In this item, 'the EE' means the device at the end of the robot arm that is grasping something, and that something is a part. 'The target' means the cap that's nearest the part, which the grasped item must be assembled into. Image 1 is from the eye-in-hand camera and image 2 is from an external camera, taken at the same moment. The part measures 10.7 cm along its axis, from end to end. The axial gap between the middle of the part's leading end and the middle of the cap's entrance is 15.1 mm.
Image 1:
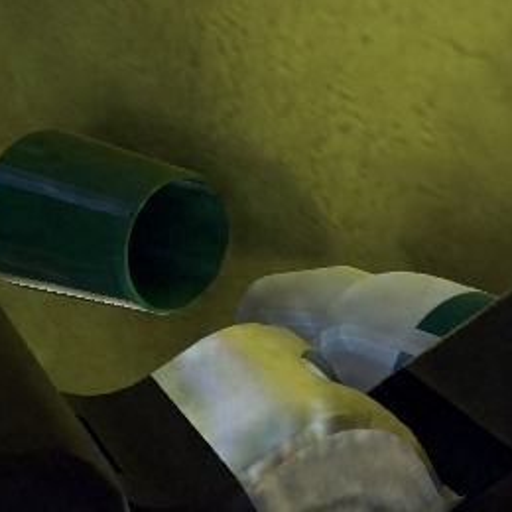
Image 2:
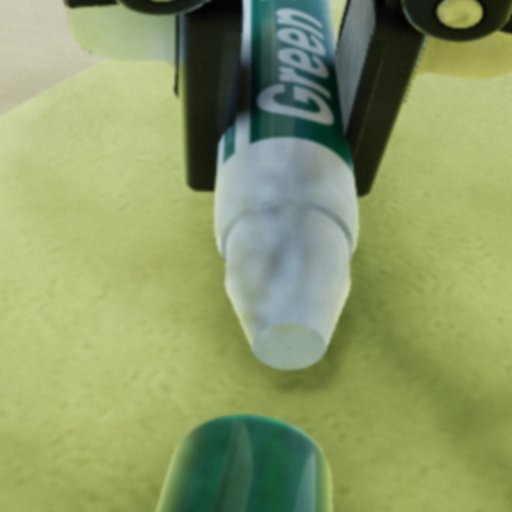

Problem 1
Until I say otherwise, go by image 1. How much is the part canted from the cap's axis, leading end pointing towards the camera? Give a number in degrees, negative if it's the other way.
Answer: -9

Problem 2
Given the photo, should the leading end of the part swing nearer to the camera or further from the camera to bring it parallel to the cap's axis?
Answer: nearer

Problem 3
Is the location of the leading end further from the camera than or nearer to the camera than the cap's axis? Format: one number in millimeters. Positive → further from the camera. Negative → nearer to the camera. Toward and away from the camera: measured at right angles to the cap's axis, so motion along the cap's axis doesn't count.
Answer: -0.4

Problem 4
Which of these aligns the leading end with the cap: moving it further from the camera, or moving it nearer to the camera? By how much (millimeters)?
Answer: further, 0.4 mm

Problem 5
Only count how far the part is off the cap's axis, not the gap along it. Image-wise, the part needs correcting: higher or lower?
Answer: Higher

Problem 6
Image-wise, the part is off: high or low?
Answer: Low
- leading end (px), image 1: (267, 313)
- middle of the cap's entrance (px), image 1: (178, 244)
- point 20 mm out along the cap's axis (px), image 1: (317, 281)
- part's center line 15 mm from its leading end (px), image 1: (363, 351)
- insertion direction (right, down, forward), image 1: [-0.81, -0.15, 0.56]
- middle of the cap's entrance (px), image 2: (251, 468)
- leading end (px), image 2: (289, 347)
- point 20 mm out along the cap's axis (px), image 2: (267, 341)
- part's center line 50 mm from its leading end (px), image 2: (282, 102)
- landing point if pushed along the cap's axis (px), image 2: (279, 446)
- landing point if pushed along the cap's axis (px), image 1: (164, 283)
